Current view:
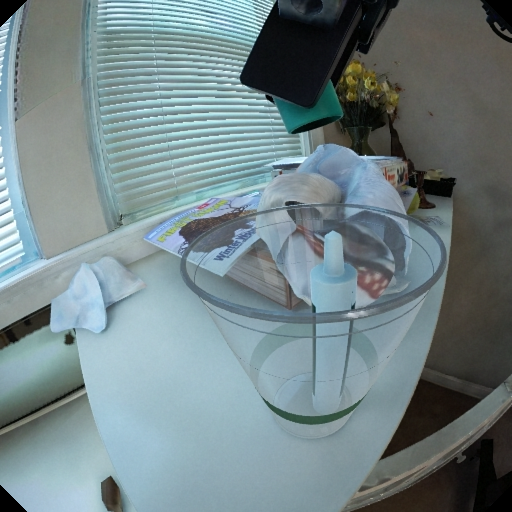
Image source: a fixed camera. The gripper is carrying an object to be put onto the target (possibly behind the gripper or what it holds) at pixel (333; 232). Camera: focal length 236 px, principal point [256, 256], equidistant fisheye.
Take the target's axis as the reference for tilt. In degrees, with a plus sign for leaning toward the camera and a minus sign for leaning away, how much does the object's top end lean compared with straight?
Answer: -5°
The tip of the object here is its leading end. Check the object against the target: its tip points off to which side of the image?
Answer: Right
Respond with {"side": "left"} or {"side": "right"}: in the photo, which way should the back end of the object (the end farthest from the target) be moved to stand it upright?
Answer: {"side": "right"}
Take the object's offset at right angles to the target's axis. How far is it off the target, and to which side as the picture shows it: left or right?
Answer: 2.7 mm to the left
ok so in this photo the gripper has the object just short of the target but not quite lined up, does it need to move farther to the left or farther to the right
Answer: farther to the right
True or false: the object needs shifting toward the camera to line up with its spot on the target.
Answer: False
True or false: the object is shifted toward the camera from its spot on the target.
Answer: True
